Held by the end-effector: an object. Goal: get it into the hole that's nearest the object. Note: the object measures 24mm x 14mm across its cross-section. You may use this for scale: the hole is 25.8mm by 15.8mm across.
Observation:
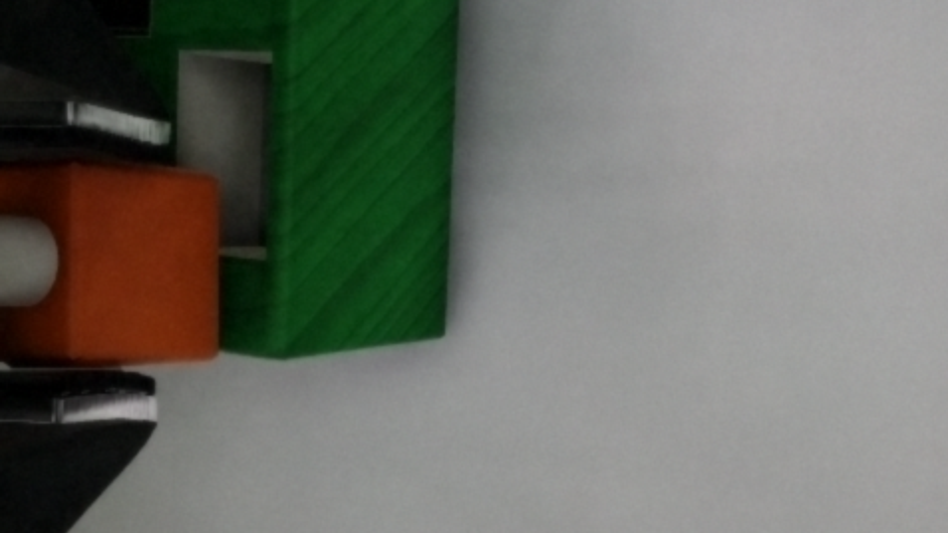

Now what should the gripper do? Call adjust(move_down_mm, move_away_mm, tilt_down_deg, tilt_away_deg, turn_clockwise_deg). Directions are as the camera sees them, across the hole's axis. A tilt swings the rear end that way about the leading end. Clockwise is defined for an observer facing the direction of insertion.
adjust(-14.7, -3.8, 4, 1, 7)
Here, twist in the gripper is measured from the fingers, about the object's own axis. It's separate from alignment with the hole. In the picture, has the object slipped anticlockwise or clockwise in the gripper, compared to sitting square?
anticlockwise
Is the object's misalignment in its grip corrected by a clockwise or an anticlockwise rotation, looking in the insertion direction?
Clockwise
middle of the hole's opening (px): [217, 153]
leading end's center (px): [188, 269]
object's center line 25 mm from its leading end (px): [21, 261]
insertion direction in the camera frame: [0.47, -0.04, 0.88]
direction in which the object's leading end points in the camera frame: [0.45, 0.03, 0.89]
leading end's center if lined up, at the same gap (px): [208, 153]
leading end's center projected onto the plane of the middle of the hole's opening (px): [197, 268]
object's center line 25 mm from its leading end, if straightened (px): [18, 278]
